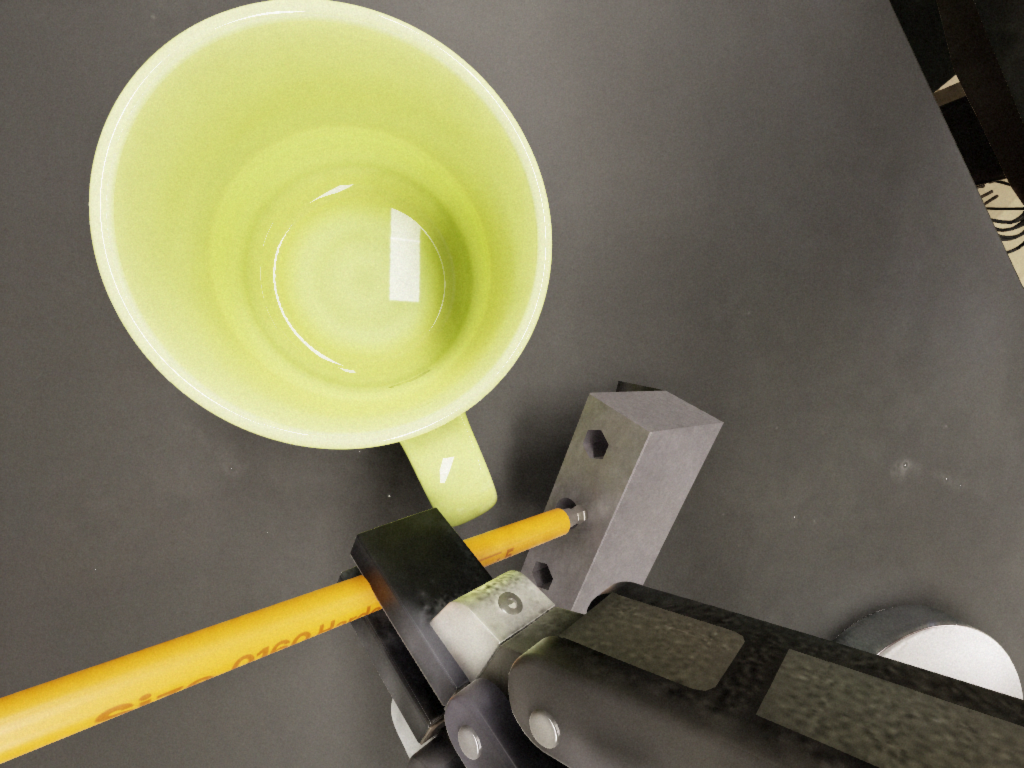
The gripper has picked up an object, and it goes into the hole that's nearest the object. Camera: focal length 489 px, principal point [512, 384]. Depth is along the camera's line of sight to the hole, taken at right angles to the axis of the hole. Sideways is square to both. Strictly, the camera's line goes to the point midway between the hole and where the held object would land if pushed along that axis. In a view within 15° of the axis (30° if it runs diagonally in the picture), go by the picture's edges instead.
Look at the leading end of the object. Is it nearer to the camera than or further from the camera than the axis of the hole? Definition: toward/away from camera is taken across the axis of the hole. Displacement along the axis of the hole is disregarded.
Nearer

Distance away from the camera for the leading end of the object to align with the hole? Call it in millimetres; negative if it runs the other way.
7

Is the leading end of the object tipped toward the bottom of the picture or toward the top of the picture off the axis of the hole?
Up

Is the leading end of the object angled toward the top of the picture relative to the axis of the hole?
Yes

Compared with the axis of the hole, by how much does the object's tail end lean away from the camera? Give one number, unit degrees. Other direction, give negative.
-1

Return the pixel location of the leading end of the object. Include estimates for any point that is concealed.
[583, 512]

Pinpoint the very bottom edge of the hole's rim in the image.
[571, 529]

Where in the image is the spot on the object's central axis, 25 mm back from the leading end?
[527, 533]

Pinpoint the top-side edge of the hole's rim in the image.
[562, 498]

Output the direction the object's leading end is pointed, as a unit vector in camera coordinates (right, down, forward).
[0.72, -0.05, 0.70]

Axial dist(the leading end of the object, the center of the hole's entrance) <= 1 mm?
Yes

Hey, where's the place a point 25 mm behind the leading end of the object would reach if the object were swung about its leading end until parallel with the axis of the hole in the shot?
[525, 529]

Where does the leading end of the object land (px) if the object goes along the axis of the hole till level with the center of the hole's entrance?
[584, 512]
